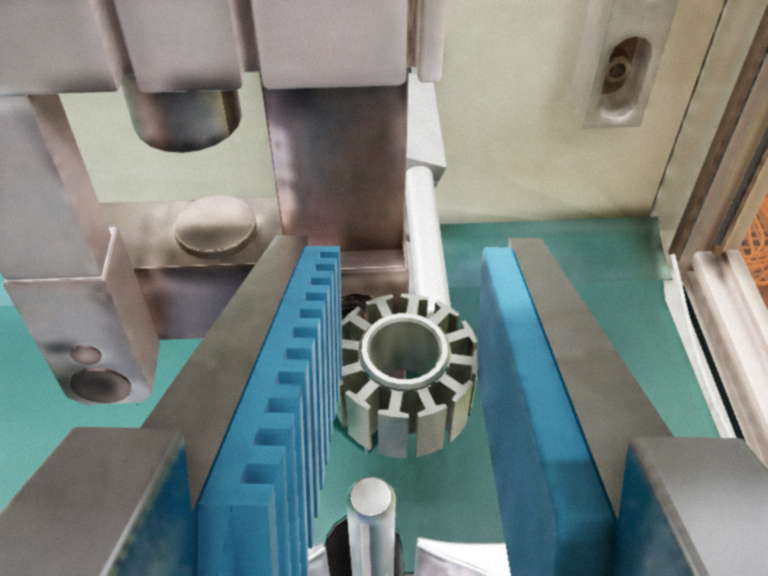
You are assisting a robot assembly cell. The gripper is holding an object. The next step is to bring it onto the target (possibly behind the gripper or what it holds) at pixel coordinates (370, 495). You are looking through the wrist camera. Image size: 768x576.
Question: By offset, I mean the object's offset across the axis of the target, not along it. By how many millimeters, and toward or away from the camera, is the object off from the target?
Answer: 2.1 mm away from the camera.
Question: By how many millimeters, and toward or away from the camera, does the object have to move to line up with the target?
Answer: 2.1 mm toward the camera.
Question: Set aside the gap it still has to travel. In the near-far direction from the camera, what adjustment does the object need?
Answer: Move it nearer the camera.
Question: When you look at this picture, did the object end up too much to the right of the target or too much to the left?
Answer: right
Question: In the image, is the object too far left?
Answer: No
